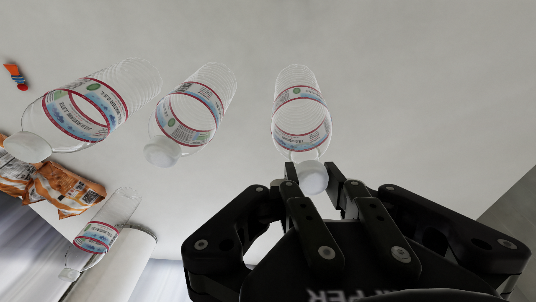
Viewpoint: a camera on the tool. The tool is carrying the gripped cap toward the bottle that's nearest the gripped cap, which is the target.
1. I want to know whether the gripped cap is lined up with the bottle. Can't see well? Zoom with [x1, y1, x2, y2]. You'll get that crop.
[270, 130, 370, 230]
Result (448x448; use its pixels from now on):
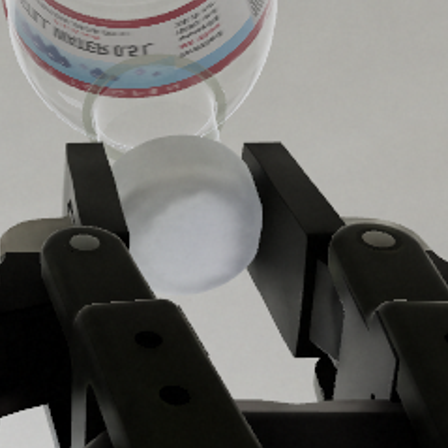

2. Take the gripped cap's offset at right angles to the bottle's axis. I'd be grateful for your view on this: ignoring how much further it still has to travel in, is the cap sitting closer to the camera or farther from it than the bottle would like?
farther

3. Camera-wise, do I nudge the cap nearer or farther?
nearer

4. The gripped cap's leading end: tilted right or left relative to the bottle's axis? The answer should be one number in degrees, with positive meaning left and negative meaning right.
4

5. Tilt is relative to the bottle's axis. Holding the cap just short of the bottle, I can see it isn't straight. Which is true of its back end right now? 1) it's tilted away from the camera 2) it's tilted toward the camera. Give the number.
2
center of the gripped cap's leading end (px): (174, 198)
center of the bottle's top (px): (158, 148)
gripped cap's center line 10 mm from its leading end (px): (183, 233)
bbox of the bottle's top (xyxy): [98, 101, 220, 193]
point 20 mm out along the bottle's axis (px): (169, 227)
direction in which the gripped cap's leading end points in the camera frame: [0.01, -0.50, 0.86]
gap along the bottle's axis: 7 mm
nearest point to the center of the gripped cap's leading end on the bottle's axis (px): (162, 176)
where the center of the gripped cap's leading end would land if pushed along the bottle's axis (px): (170, 170)
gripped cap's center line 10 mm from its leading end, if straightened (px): (180, 239)
